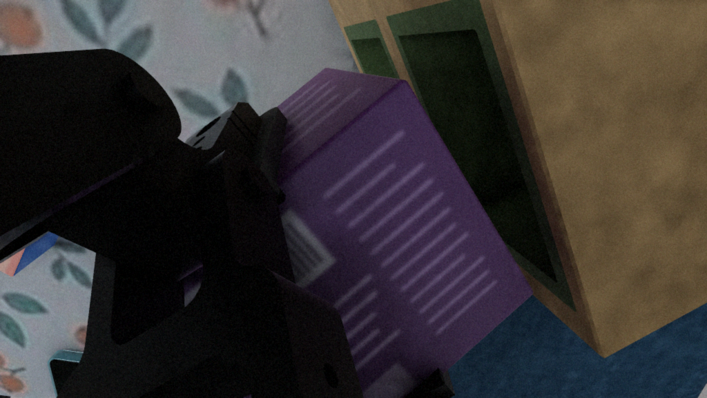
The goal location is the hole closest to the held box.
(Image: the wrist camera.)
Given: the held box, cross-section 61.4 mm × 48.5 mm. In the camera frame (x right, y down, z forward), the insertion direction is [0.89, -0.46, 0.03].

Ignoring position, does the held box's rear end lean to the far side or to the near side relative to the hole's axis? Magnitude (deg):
Near side, 2°

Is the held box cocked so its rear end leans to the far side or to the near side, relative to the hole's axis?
Near side

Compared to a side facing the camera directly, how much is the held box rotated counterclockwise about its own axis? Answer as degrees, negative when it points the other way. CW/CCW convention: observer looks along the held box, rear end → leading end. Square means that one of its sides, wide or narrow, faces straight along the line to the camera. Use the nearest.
-30

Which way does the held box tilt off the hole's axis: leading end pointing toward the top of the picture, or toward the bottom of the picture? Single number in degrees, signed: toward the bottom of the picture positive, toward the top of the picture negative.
-12

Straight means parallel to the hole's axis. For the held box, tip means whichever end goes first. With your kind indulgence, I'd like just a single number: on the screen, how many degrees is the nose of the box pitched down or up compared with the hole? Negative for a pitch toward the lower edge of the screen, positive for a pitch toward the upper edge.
+12°

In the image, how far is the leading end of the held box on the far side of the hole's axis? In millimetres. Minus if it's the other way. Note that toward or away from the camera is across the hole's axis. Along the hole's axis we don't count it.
-4.2

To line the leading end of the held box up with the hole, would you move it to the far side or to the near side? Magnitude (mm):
Far side, 4.2 mm

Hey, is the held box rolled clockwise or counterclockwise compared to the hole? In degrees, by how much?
Clockwise, 4°
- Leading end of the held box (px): (424, 171)
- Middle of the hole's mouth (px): (470, 147)
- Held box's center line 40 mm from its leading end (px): (301, 275)
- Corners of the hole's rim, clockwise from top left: (397, 35), (475, 29), (558, 284), (467, 212)
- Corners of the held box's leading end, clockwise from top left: (327, 65), (406, 76), (536, 293), (433, 220)
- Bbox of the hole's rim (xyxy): [397, 29, 558, 284]
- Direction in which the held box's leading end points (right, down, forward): [0.77, -0.64, 0.07]
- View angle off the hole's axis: 72°
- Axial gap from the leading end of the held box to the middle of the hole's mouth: 14.5 mm
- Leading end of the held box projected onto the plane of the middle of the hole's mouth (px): (474, 145)
